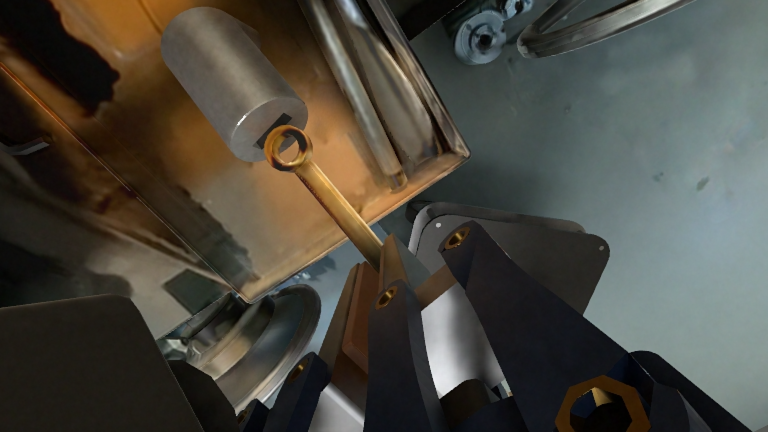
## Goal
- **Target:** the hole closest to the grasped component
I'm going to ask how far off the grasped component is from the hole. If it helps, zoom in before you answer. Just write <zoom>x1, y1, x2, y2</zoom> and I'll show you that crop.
<zoom>180, 60, 390, 270</zoom>
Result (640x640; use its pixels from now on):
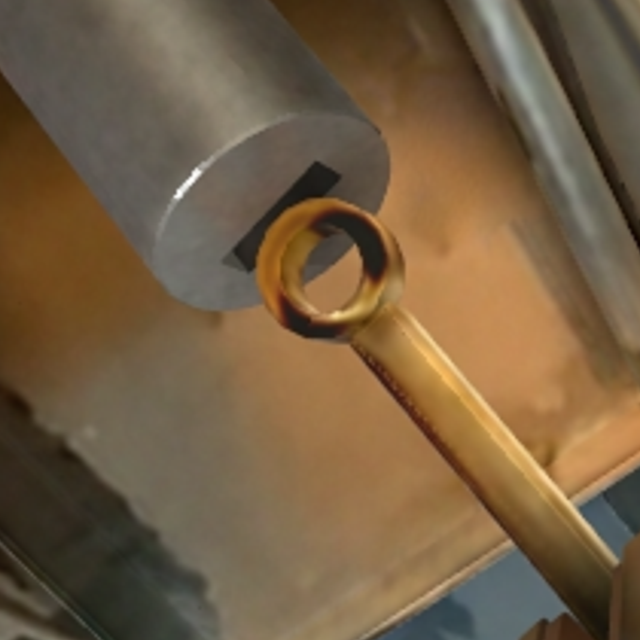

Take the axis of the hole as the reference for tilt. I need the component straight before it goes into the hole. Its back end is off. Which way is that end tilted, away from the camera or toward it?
Away from the camera.

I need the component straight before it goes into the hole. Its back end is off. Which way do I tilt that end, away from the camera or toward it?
Toward the camera.

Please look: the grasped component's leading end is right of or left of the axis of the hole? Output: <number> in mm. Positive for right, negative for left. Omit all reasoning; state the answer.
0.5

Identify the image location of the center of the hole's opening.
(281, 218)

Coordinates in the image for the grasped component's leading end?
(289, 222)

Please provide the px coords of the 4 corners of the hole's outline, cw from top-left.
(316, 160), (343, 176), (249, 273), (219, 262)

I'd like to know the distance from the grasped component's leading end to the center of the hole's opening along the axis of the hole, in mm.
1.1 mm

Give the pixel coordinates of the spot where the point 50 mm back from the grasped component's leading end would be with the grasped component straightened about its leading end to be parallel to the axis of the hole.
(510, 498)

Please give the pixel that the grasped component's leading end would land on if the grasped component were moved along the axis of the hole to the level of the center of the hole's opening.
(284, 217)
